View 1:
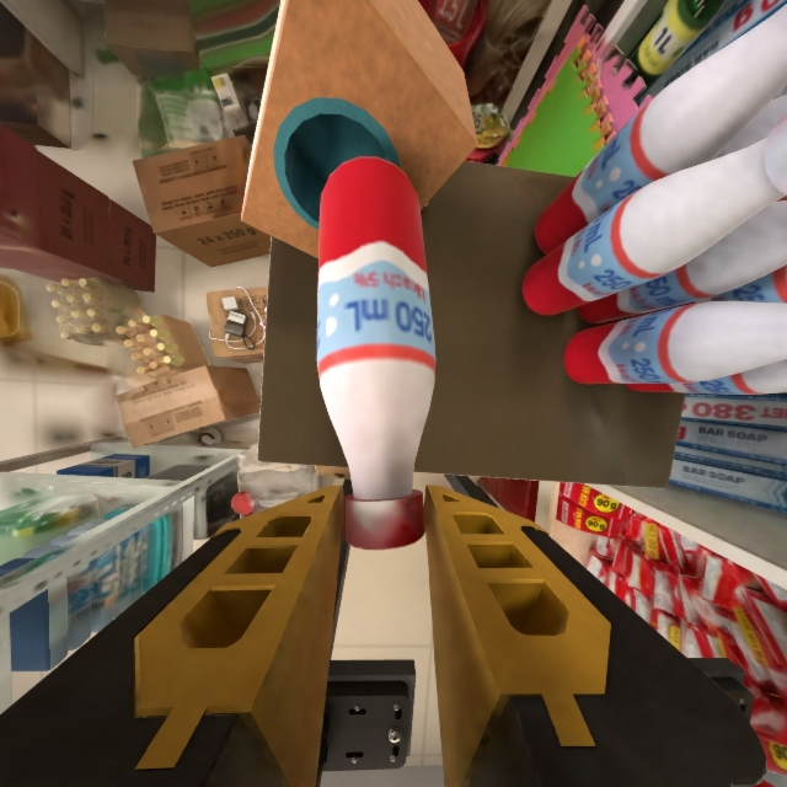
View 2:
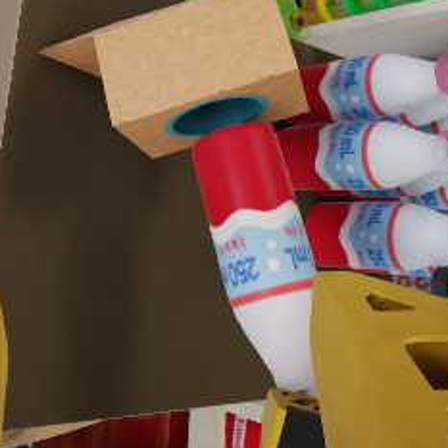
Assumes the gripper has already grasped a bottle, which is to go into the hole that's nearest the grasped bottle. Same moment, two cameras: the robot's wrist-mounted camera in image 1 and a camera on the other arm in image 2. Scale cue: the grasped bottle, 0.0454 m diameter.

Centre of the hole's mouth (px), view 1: [341, 184]
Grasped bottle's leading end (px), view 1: [370, 209]
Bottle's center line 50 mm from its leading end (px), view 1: [374, 301]
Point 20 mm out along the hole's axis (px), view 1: [340, 218]
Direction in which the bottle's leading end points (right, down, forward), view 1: [-0.06, -0.97, 0.25]
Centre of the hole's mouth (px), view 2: [216, 117]
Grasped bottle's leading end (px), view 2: [231, 135]
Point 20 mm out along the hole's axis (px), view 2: [226, 153]
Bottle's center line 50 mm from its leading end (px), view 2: [256, 228]
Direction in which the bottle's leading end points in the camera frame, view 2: [-0.22, -0.90, 0.38]
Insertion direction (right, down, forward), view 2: [-0.22, -0.89, 0.40]
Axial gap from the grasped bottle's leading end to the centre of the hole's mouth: 7.8 mm
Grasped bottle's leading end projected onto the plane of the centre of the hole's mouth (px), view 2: [227, 122]
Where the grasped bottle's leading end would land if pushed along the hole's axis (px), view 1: [370, 196]
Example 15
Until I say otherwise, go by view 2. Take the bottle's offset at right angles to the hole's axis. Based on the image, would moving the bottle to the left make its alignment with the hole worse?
No
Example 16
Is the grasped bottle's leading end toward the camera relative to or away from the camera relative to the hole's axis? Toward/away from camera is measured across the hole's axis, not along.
Away
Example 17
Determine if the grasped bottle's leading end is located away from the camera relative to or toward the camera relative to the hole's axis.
Away
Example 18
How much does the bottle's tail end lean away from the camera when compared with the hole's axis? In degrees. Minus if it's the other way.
1.3
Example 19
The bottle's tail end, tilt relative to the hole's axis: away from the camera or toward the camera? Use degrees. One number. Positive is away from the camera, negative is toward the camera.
1.3
